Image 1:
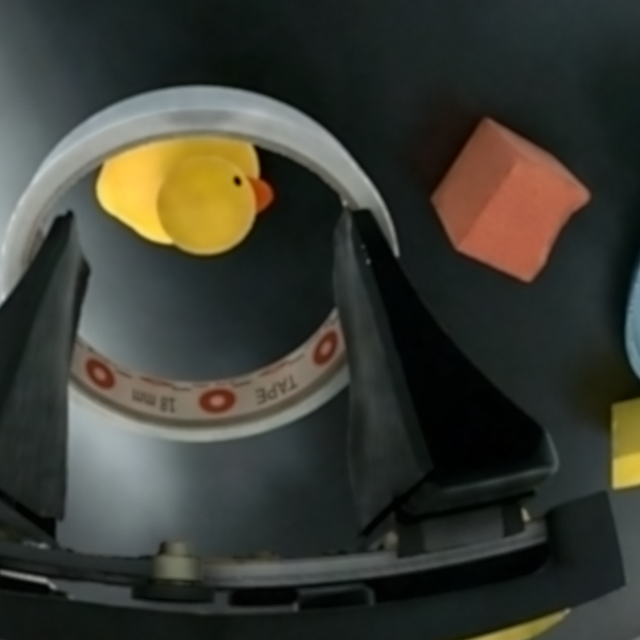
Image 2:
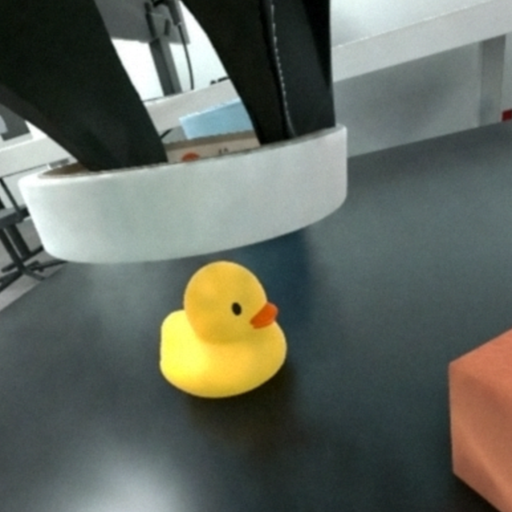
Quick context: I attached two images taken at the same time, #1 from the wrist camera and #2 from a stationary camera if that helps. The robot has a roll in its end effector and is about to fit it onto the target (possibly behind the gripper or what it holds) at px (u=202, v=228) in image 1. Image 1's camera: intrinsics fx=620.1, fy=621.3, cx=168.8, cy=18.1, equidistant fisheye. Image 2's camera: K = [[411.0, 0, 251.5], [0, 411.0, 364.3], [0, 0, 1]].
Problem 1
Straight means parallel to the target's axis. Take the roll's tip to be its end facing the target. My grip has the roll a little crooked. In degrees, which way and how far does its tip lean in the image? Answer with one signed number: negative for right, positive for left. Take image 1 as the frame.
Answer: 4.2°

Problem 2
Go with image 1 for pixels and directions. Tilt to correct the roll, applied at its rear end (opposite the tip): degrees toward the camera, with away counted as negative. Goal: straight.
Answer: -5.2°

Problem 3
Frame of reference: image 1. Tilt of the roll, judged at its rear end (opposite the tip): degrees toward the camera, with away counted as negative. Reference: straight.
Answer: 5.2°

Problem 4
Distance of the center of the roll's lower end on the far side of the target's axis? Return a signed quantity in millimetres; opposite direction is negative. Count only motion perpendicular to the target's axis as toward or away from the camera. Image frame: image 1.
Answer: -0.6

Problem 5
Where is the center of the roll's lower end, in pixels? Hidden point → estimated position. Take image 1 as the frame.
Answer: (199, 263)

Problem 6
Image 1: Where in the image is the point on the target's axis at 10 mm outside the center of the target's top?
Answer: (200, 248)

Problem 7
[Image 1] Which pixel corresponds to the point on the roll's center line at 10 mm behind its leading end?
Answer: (200, 283)

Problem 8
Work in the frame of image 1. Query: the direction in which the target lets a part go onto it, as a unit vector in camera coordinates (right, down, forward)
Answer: [0.10, -0.20, 0.97]

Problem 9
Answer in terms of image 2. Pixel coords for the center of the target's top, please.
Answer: (213, 267)

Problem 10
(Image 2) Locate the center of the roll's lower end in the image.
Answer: (198, 213)

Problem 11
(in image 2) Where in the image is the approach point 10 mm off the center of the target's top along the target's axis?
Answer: (204, 238)

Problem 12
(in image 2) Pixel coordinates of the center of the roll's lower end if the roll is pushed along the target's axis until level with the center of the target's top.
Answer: (215, 266)

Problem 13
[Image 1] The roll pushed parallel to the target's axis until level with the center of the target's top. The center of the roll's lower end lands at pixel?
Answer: (202, 226)

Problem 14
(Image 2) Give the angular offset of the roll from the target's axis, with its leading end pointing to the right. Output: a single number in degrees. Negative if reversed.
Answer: -6.7

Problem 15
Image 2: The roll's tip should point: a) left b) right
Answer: b
